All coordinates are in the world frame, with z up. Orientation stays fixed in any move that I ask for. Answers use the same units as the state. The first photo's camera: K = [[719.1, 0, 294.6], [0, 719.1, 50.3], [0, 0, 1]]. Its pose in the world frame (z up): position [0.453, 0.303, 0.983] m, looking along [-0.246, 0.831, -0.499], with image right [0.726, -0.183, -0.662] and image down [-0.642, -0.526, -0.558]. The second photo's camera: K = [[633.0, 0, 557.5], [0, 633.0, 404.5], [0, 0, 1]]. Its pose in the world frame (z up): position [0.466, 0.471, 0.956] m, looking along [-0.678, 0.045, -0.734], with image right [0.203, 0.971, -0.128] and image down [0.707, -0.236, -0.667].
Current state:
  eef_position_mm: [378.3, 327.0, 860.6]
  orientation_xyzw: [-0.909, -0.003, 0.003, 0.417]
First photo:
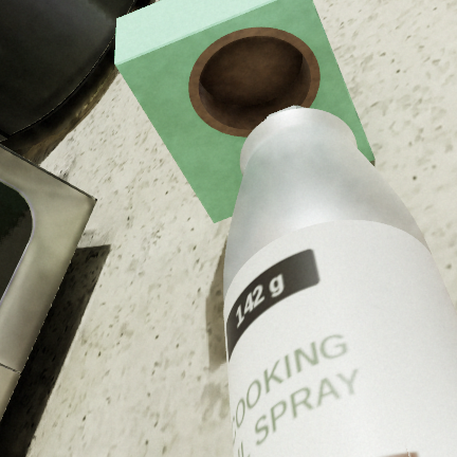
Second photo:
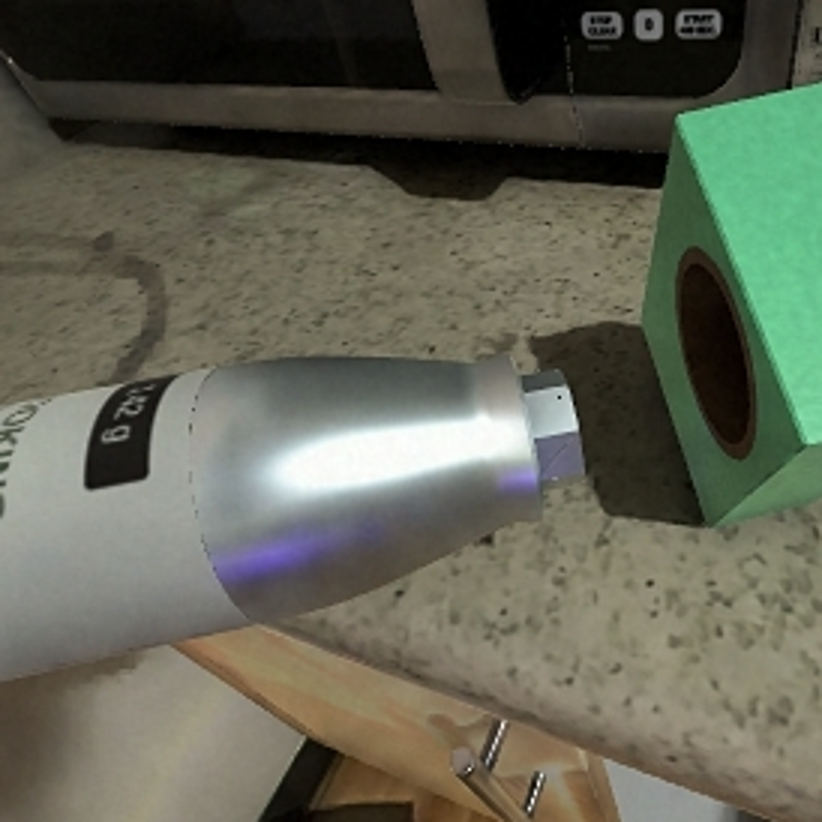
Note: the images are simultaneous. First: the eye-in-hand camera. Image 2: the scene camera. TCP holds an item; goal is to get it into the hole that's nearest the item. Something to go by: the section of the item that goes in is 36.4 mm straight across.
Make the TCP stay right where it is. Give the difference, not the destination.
[0.0, 0.0, 0.0]
